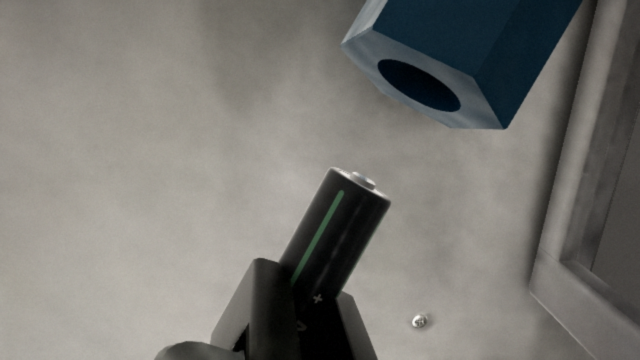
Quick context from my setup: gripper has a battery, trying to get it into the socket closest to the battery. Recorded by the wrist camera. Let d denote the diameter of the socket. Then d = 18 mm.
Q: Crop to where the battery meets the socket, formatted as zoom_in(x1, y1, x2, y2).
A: zoom_in(250, 10, 590, 350)
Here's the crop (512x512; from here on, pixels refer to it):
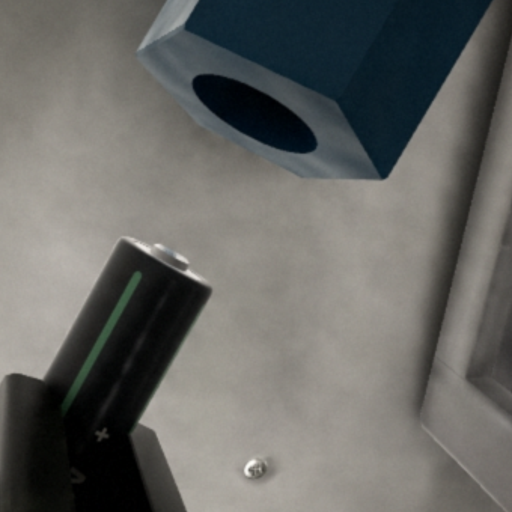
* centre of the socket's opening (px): (252, 115)
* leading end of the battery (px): (172, 252)
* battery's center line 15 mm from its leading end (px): (117, 349)
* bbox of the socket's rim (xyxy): [191, 74, 317, 153]
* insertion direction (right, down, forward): [0.51, -0.86, 0.01]
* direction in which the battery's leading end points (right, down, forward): [0.48, -0.87, -0.14]
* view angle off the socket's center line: 72 deg
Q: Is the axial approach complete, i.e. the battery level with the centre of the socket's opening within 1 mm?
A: no
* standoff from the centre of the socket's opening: 20 mm
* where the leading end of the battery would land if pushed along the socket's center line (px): (251, 119)
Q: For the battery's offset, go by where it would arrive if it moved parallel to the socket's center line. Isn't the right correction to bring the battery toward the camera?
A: Yes
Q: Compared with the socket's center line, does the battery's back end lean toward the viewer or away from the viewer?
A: away
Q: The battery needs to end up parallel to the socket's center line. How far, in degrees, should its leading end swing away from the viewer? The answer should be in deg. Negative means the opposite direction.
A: 9
